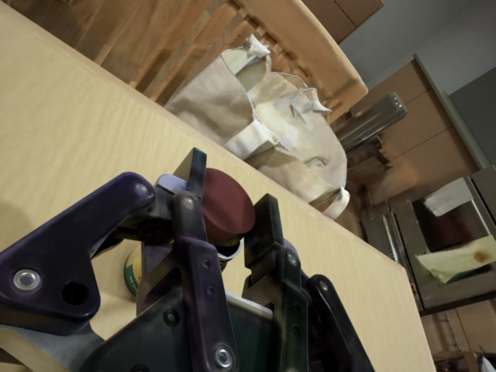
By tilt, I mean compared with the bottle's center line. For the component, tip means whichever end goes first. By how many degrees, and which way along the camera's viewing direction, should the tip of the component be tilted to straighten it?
3° away from the camera
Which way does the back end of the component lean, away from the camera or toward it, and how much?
Away from the camera, 3 degrees.
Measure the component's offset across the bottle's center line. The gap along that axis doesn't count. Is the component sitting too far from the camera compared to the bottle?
No
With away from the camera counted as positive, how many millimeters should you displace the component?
25.1 mm
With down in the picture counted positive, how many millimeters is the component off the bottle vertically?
-12.6 mm
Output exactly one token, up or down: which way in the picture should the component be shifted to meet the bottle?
down
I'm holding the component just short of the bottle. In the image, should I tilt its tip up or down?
Up
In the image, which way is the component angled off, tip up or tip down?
Tip down
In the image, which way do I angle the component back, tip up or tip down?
Tip up
